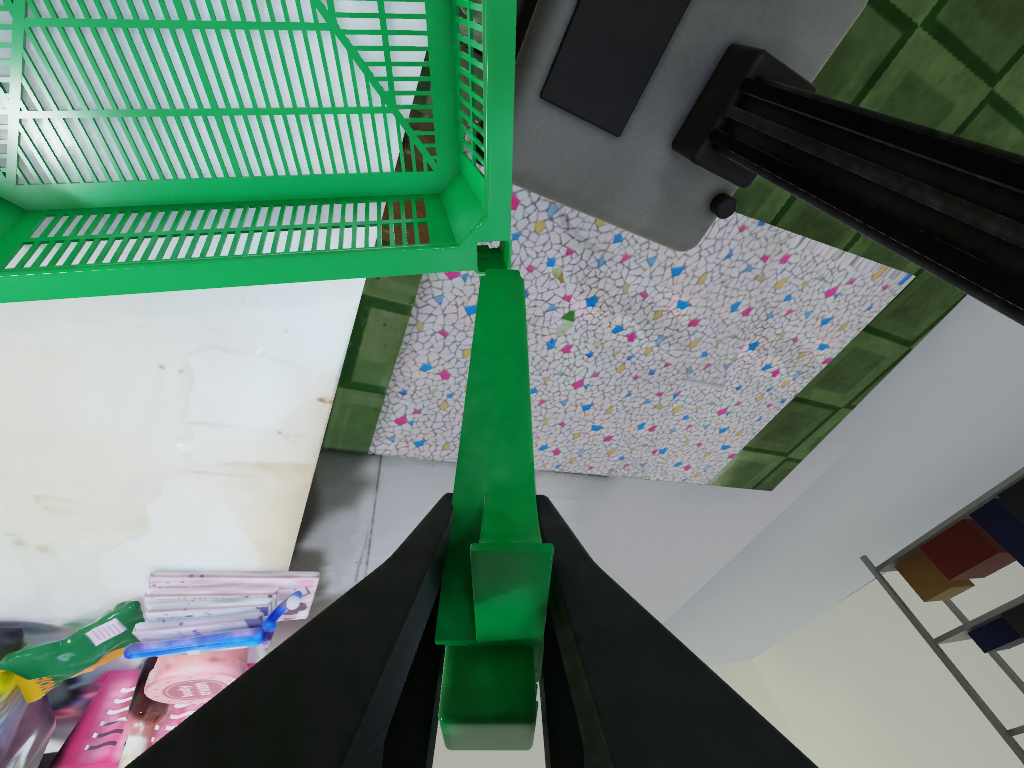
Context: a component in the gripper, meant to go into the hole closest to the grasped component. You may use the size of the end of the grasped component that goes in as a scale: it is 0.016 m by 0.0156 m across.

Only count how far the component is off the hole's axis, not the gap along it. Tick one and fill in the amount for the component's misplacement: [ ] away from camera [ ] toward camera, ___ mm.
Away from camera, 0.8 mm
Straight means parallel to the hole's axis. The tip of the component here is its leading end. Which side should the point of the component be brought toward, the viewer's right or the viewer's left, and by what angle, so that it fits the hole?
The viewer's left, 9°
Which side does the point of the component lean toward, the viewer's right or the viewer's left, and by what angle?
The viewer's right, 9°
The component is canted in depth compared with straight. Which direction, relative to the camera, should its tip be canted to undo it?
Toward the camera
